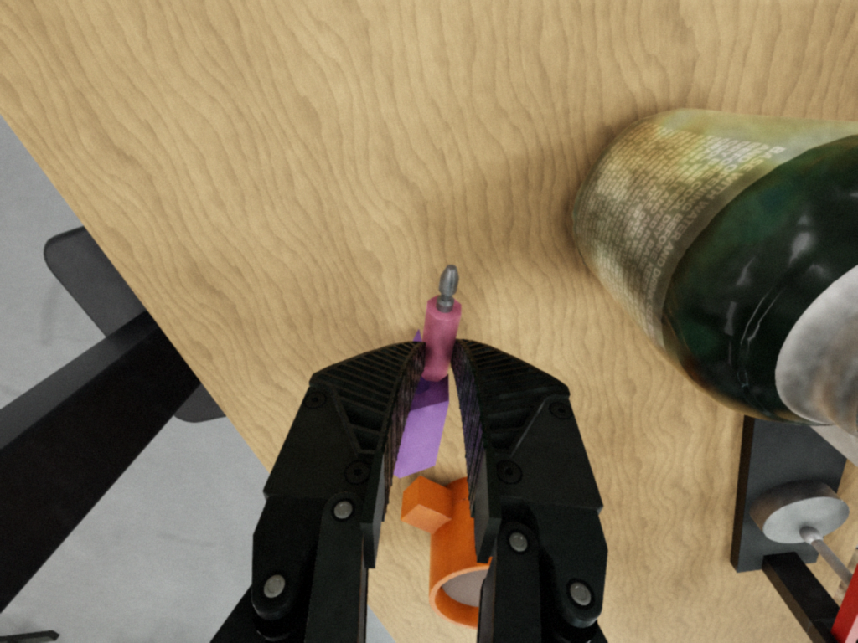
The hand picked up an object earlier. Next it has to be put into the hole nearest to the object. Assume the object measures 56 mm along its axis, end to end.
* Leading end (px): (432,369)
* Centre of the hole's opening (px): (413,382)
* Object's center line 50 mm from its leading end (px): (449,281)
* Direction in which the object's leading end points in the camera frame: [-0.10, 0.66, 0.75]
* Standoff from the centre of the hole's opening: 2.6 mm
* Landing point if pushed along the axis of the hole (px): (431,374)
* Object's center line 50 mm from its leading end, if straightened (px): (453,256)
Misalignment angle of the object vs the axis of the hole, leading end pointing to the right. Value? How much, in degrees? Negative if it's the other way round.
0.4
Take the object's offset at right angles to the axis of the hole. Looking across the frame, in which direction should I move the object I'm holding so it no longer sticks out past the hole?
To the left.
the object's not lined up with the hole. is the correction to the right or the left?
to the left
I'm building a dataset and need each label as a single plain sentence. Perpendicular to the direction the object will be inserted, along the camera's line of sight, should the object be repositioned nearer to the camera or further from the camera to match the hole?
It should be repositioned nearer to the camera.
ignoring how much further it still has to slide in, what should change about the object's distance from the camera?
make it closer
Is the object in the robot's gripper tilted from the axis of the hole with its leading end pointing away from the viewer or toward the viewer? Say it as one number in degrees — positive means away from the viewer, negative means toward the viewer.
18.8
